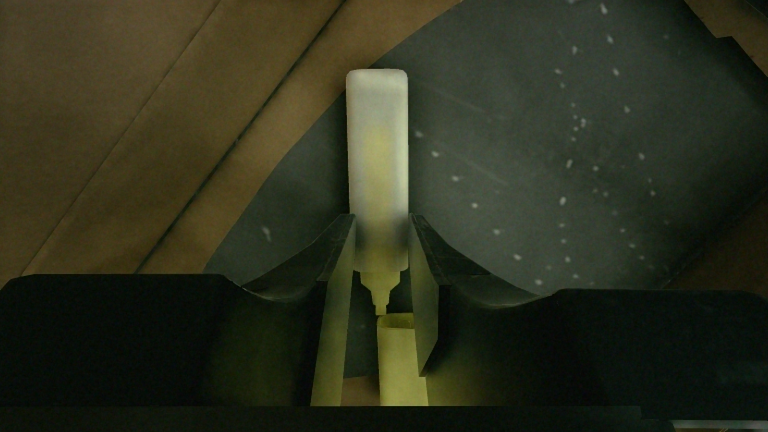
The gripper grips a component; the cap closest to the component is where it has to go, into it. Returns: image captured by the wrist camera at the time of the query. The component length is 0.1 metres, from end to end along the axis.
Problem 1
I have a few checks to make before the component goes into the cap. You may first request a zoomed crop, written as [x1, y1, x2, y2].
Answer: [300, 210, 460, 370]
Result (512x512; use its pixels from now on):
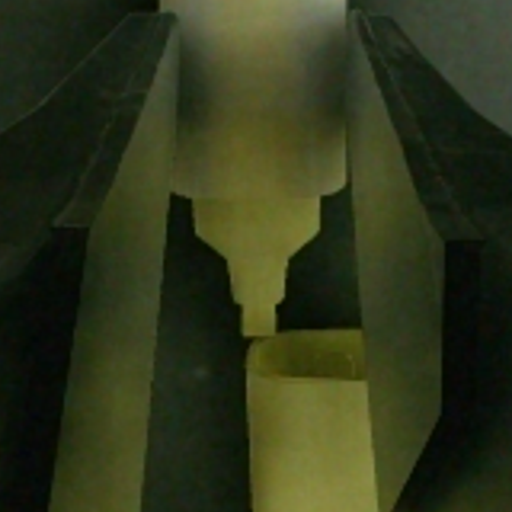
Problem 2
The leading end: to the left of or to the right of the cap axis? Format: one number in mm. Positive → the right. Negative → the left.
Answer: -10
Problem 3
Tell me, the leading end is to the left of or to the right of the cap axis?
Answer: Left
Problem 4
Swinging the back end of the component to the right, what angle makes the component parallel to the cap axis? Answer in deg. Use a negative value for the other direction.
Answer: -1
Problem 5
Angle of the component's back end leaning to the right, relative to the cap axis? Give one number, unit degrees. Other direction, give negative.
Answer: 1
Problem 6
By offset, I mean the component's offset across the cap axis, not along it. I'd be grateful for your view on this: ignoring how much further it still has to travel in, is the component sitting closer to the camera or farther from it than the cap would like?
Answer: farther
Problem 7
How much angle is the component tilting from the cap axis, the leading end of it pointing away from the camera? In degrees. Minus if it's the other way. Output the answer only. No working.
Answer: 4
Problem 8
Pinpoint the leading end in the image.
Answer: (258, 334)
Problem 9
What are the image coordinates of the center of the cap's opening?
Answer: (333, 353)
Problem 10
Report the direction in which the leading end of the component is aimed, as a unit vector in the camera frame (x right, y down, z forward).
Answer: [0.01, 0.97, 0.25]
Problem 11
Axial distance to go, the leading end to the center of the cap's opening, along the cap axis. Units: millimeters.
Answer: 2 mm
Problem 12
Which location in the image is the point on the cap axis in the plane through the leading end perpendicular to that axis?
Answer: (333, 338)
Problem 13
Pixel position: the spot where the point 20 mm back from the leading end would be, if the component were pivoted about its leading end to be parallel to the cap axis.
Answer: (254, 194)
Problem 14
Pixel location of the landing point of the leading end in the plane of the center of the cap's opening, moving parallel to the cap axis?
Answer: (259, 349)
